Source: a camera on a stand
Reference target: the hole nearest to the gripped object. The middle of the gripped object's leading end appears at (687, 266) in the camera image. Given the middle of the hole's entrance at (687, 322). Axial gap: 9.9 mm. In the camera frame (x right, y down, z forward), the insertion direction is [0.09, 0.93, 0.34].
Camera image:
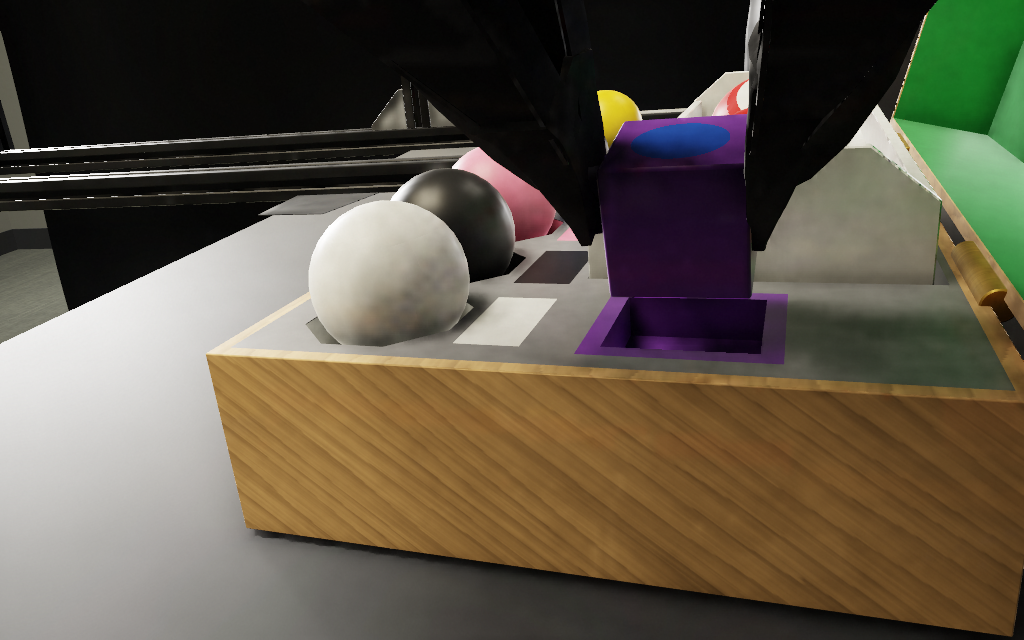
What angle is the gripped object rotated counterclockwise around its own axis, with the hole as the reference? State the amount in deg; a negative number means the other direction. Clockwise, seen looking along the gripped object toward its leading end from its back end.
1
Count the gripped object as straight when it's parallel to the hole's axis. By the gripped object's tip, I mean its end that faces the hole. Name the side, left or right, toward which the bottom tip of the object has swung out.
right
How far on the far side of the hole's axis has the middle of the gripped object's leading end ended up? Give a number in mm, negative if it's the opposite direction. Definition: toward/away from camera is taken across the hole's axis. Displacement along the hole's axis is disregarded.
0.2
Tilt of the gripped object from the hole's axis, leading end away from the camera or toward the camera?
Away
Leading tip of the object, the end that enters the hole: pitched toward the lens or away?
Away
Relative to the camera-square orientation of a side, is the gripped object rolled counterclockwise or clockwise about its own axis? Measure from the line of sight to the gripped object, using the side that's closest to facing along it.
Clockwise
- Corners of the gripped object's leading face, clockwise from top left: (633, 237), (759, 235), (751, 301), (609, 299)
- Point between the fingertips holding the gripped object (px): (686, 192)
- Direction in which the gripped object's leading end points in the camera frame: [0.16, 0.85, 0.51]
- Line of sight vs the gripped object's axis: 62°
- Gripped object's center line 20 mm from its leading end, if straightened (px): (685, 145)
